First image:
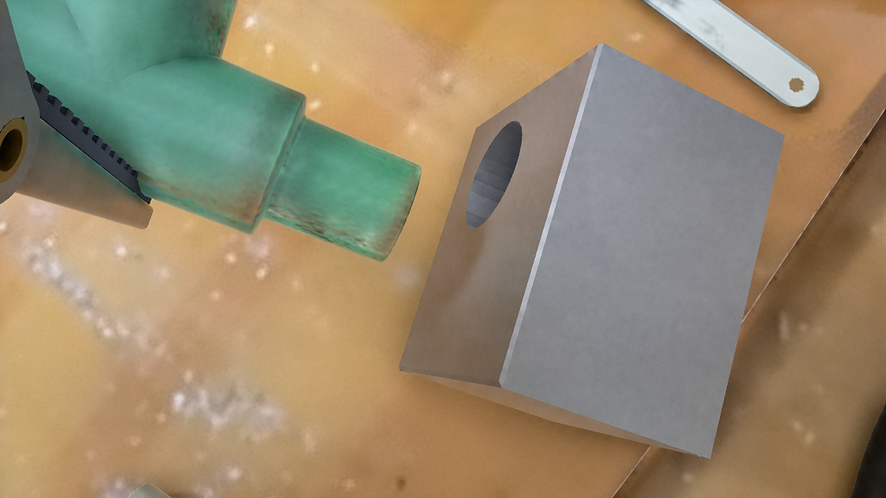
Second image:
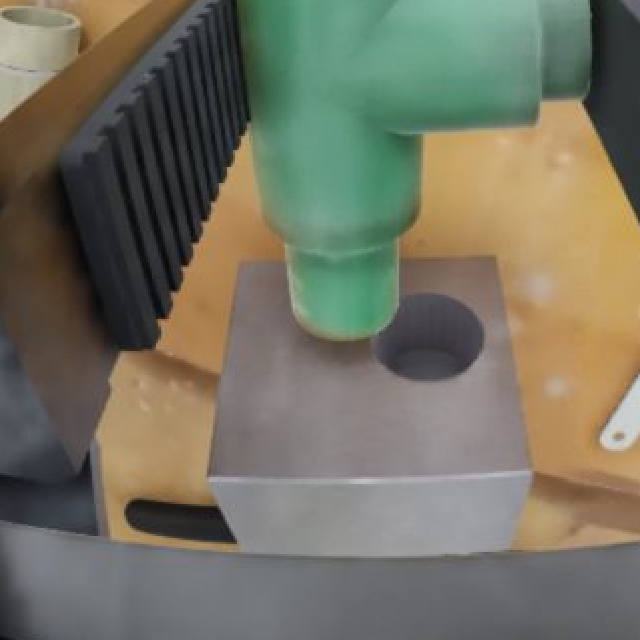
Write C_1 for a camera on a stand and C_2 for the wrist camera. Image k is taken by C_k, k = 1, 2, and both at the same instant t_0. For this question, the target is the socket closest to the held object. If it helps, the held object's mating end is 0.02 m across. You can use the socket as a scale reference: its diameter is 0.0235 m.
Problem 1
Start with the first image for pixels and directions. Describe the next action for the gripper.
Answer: Swing the held object's rear end 4° towards the camera, pivoting on its leading end. Shift the held object 14.0 mm up in the image and 8.7 mm away from the camera. Then push it straight in.

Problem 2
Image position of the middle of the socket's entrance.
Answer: (492, 174)

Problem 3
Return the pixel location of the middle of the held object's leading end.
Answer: (401, 214)

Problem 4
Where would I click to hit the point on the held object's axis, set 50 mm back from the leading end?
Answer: (136, 111)

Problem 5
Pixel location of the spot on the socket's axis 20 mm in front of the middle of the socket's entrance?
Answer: (403, 136)

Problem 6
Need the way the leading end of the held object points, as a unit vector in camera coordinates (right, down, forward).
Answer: [0.91, 0.35, 0.21]

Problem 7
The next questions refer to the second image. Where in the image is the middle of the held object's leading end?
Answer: (345, 303)

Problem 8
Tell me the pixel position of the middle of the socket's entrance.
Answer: (427, 335)

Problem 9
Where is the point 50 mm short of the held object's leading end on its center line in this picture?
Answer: (330, 60)

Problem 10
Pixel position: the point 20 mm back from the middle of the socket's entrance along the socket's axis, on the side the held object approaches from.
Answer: (429, 270)

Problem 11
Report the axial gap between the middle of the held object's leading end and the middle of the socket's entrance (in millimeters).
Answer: 16.2 mm

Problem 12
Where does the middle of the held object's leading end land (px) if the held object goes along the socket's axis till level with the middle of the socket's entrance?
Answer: (350, 354)

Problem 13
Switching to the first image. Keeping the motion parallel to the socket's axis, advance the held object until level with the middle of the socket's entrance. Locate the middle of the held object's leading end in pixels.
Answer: (478, 244)
